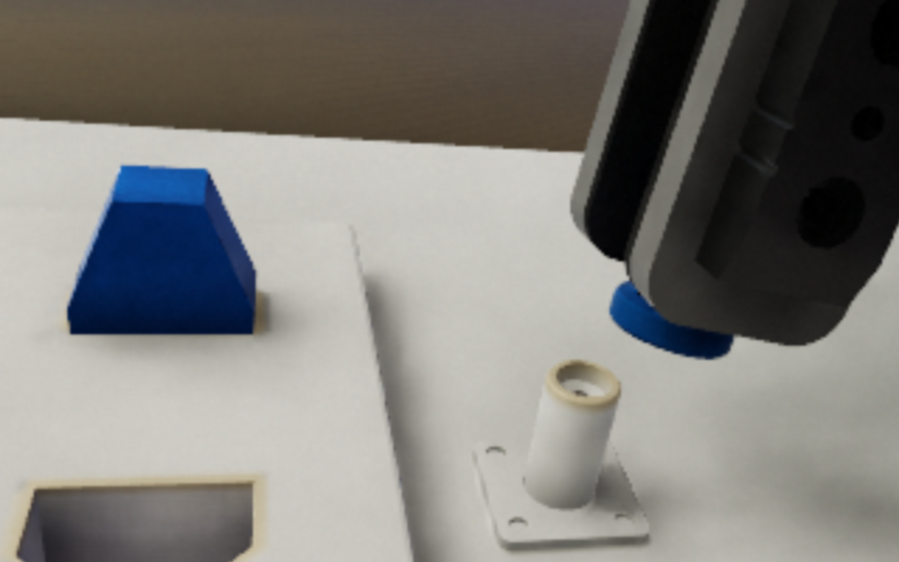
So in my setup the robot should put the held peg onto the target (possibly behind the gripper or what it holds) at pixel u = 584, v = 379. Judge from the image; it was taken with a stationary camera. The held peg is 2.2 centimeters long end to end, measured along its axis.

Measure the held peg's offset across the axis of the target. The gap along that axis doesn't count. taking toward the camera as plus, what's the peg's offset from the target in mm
-6 mm
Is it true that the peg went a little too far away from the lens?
Yes
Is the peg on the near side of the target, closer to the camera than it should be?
No
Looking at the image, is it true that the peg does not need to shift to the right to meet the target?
Yes
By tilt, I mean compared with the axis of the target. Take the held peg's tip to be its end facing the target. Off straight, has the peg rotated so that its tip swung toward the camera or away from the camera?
Toward the camera
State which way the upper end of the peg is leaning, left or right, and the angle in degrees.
Right, 4 degrees
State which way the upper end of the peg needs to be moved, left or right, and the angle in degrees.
Left, 4 degrees
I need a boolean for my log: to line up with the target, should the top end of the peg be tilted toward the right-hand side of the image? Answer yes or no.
no
